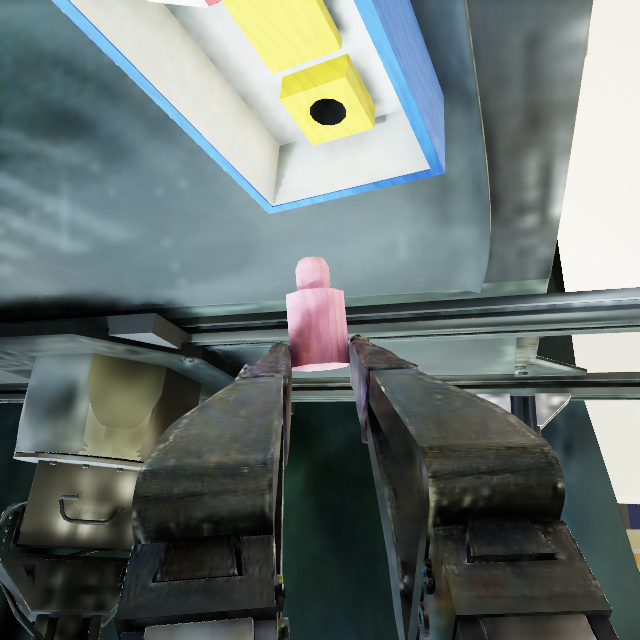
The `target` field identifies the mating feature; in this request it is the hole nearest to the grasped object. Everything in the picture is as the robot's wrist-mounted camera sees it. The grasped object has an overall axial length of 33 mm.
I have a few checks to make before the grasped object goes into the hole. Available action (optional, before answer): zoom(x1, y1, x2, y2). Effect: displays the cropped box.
zoom(170, 60, 510, 400)
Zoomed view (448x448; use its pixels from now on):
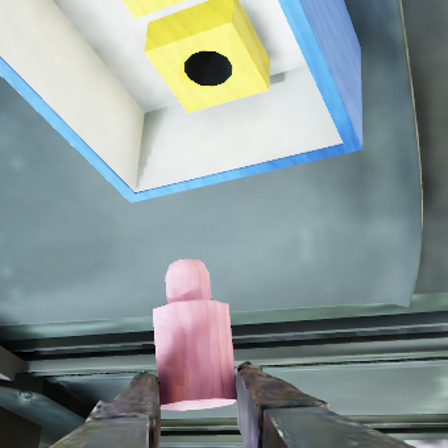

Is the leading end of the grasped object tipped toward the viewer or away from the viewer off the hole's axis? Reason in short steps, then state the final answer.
If it were straight, the grasped object would be seen about 63° from end-on
It's seen about 71° from end-on
Its back end leans 71 - 63 = 8° away from the viewer, so its leading end points toward the viewer
Answer: toward

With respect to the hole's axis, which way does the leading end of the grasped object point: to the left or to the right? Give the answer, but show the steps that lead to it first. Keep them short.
Leading end at (186, 264)
30 mm back along its center line: (196, 391)
If it were straight, that would be at (176, 387)
The difference has a component of 21.3 px to the right
At about 4.54 px/mm, that's 21.3 / 4.54 = 4.7 mm
Its back end leans asin(4.7 / 30) = 9° that way, so its leading end points to the left
Answer: left

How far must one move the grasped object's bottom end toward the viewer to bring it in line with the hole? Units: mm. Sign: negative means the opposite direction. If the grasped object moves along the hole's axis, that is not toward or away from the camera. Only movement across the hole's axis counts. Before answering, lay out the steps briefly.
Leading end at (186, 264), hole at (208, 72)
Gap along the axis ≈ 41.6 mm
Pushed straight in, it lands at (198, 119)
Its miss has a component of 47.3 px away from the viewer
Scale that way ≈ 2.86 px/mm
Offset = 47.3 / 2.86 = 16.5 mm
Answer: +16.5

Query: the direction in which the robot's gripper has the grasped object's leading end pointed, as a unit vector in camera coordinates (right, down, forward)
[-0.08, -0.98, 0.21]

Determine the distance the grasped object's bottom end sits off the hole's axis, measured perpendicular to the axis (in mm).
16.6
